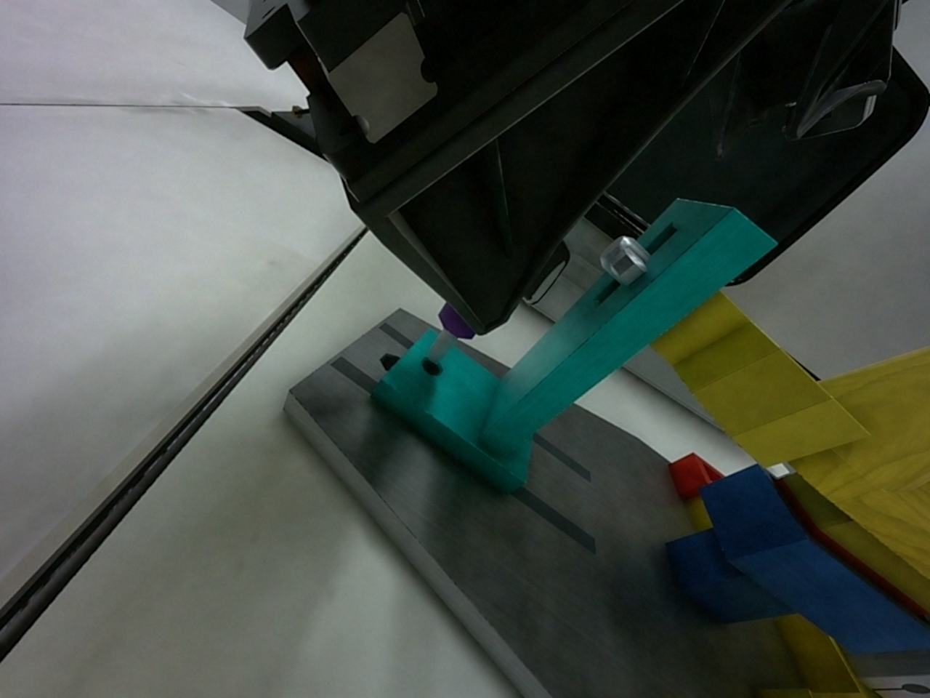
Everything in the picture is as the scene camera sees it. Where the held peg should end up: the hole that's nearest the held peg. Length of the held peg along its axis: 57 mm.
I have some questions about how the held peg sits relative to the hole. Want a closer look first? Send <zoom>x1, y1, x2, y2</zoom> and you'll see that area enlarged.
<zoom>380, 310, 480, 410</zoom>
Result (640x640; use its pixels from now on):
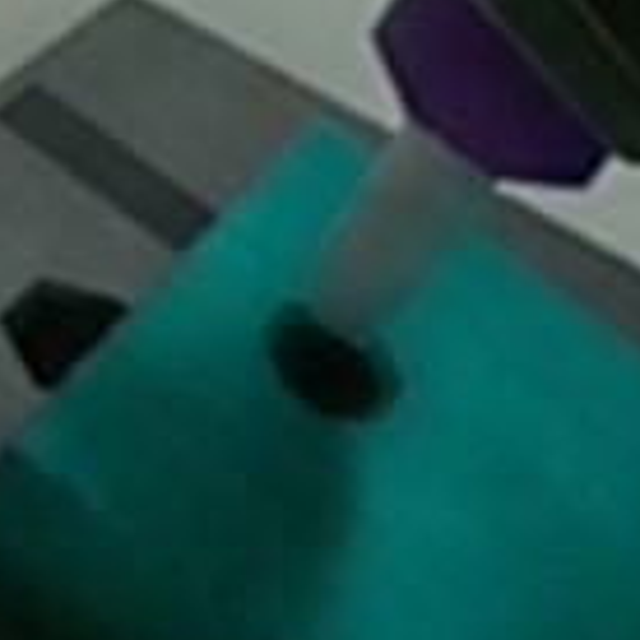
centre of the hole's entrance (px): (333, 360)
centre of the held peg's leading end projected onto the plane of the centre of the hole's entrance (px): (314, 346)
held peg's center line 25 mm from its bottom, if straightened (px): (504, 81)
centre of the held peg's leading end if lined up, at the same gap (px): (356, 328)
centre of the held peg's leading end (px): (337, 314)
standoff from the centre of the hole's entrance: 0.0039 m
